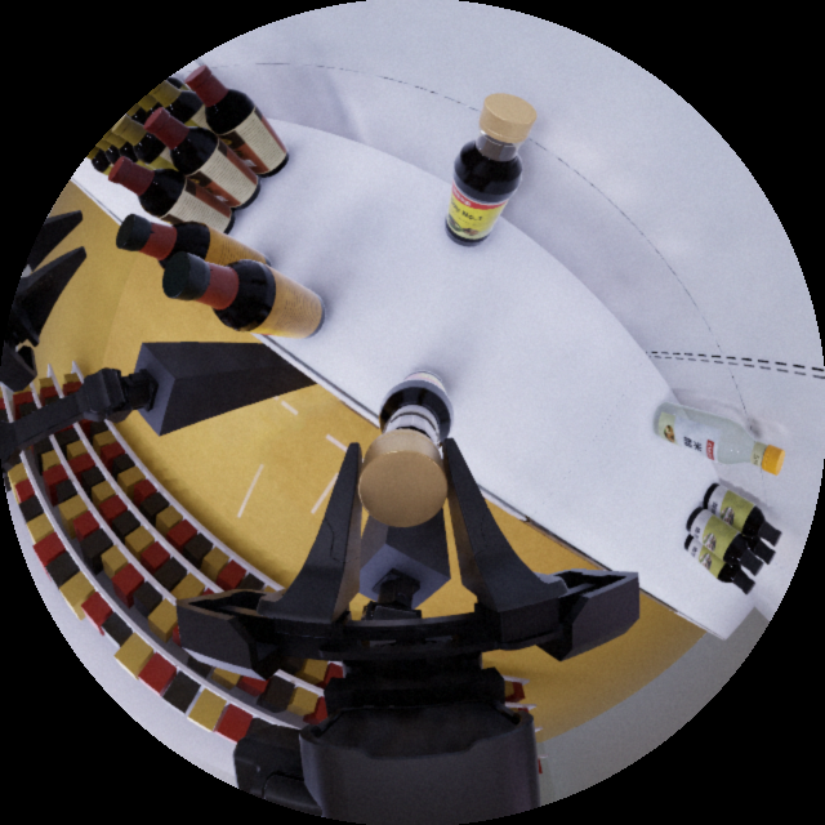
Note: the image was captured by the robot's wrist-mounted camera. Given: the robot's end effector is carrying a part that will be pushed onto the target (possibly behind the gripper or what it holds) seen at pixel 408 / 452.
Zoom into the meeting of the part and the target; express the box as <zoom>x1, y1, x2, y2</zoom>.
<zoom>320, 400, 450, 530</zoom>
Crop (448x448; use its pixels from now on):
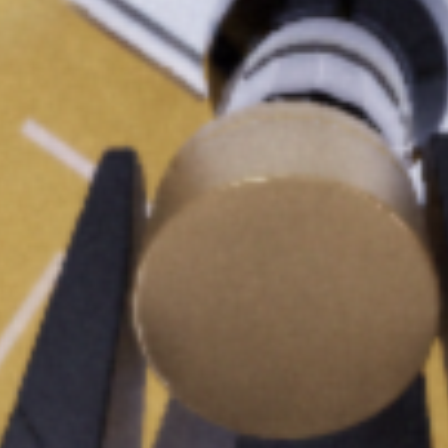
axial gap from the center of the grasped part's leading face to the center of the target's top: 19.3 mm
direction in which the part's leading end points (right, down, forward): [-0.06, -0.28, 0.96]
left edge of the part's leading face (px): [150, 210]
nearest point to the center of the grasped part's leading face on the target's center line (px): [298, 226]
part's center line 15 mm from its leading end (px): [290, 281]
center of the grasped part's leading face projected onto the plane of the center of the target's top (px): [295, 181]
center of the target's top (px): [305, 180]
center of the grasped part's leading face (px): [287, 227]

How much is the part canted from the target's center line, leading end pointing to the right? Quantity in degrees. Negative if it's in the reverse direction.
-6.3
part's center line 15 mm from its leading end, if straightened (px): [278, 272]
